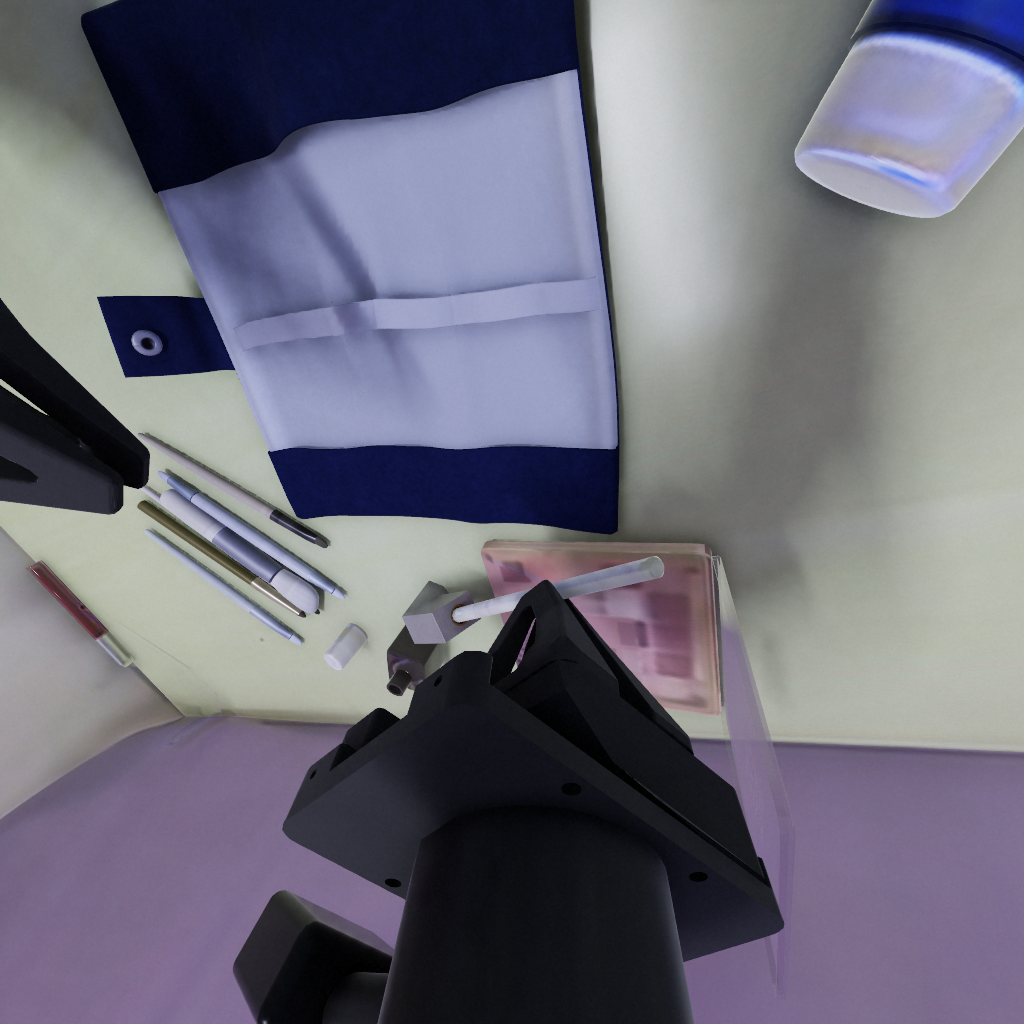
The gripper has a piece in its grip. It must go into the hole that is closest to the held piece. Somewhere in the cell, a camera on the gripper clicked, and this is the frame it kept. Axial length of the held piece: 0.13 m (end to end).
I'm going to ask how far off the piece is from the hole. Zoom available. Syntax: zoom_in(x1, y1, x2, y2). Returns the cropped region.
zoom_in(420, 550, 520, 650)
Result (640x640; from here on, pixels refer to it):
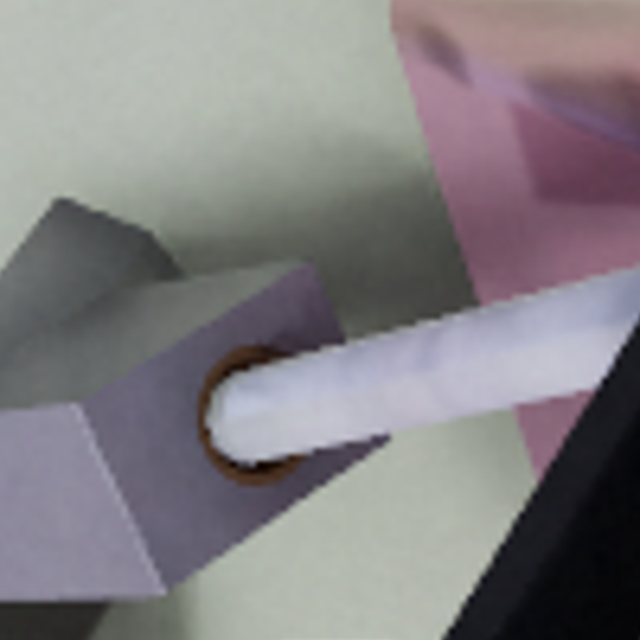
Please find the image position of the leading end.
[241, 418]
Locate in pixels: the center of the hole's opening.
[257, 414]
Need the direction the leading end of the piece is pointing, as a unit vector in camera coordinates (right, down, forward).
[-0.58, 0.28, 0.77]
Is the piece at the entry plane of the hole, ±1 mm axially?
yes
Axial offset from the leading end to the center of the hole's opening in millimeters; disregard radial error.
0 mm
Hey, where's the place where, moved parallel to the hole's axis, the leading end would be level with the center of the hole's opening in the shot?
[238, 418]
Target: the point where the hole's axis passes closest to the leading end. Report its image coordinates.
[260, 414]
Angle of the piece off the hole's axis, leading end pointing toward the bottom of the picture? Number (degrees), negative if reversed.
4.0
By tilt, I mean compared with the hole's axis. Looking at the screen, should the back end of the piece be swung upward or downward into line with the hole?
downward
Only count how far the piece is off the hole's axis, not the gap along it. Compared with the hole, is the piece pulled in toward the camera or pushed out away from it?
Pulled in
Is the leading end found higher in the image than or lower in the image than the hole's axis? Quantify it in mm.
0 mm
